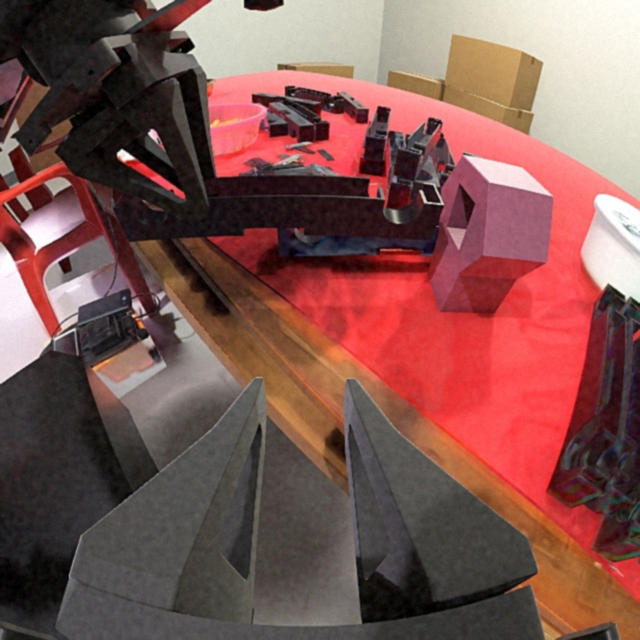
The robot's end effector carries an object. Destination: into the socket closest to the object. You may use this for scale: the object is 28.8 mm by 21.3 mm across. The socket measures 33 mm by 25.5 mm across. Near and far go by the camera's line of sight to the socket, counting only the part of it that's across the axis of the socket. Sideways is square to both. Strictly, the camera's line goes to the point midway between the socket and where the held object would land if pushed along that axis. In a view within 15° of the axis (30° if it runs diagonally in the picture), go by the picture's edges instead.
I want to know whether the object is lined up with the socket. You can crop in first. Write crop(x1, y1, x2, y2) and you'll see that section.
crop(290, 110, 540, 360)
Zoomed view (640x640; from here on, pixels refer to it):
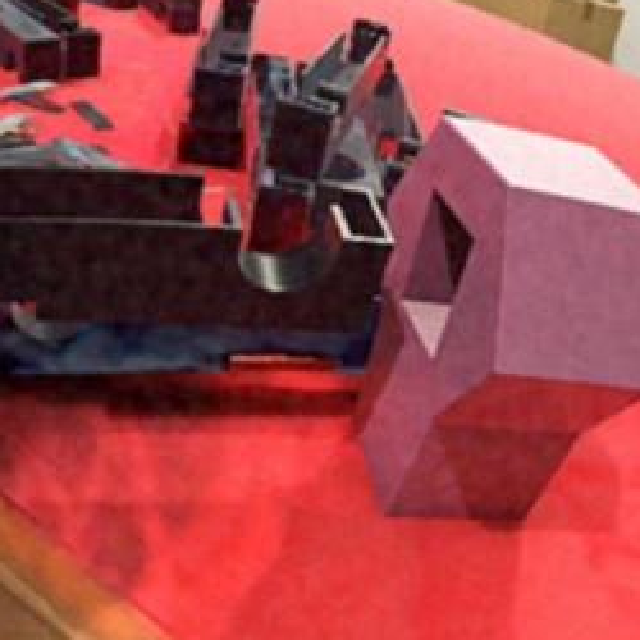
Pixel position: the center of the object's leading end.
(365, 262)
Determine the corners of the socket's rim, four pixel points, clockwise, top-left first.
(434, 186), (474, 239), (432, 359), (400, 299)
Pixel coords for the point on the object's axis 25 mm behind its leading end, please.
(266, 253)
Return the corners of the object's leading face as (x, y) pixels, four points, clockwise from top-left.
(370, 189), (395, 243), (359, 334), (339, 277)
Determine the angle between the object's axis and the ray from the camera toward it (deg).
68.0
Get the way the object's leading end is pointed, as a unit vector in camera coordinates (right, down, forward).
[1.00, 0.01, 0.05]
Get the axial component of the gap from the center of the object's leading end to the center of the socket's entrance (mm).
14.3
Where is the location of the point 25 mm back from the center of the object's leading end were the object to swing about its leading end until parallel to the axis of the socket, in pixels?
(266, 253)
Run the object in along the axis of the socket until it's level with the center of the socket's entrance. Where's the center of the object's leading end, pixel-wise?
(418, 268)
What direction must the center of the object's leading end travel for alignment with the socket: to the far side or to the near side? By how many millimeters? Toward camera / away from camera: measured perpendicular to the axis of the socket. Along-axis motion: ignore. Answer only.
9.3 mm to the near side
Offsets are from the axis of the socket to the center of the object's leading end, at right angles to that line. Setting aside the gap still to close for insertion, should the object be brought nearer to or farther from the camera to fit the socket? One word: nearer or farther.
nearer
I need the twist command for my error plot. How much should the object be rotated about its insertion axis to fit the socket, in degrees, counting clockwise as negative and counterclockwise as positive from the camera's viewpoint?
9.1°
